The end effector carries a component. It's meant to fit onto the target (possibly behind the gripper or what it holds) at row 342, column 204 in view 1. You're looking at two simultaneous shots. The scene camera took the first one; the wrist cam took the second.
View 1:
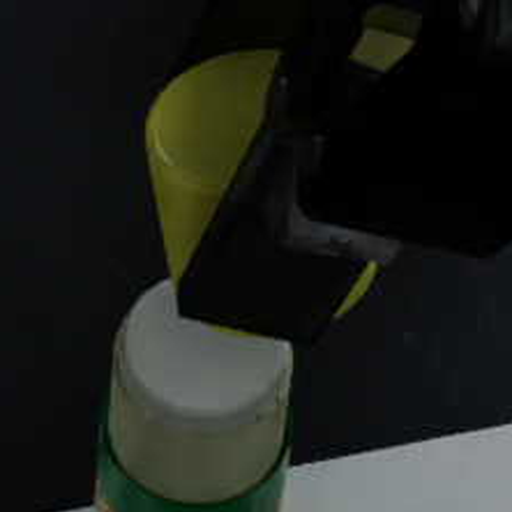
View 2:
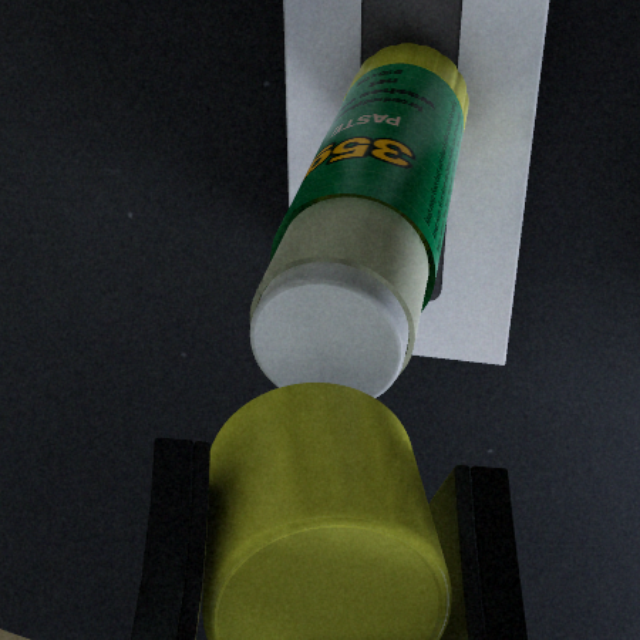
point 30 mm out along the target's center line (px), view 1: (215, 238)
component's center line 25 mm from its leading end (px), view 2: (326, 592)
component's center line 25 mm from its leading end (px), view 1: (252, 139)
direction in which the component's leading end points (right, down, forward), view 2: [-0.10, -0.43, 0.90]
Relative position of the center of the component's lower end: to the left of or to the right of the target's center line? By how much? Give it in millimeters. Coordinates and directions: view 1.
right, 9 mm
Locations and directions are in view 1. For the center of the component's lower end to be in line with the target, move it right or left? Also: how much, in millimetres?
left, 9 mm
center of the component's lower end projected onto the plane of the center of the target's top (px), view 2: (333, 398)
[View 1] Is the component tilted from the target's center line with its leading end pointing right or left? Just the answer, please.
right
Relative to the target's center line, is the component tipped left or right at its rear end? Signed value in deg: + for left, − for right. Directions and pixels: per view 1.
+12
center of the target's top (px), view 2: (325, 347)
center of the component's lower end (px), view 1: (274, 263)
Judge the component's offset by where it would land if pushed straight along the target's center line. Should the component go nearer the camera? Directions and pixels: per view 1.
Yes
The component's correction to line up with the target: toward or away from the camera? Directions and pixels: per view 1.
Toward
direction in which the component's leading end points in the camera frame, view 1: [0.12, 0.67, 0.73]
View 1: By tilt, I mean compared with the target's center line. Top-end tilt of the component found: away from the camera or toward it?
The top end is tilted 13° away from the camera.
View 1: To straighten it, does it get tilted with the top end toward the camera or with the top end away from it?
Top toward
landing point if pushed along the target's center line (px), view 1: (266, 323)
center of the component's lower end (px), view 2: (310, 471)
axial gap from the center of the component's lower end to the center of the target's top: 17 mm
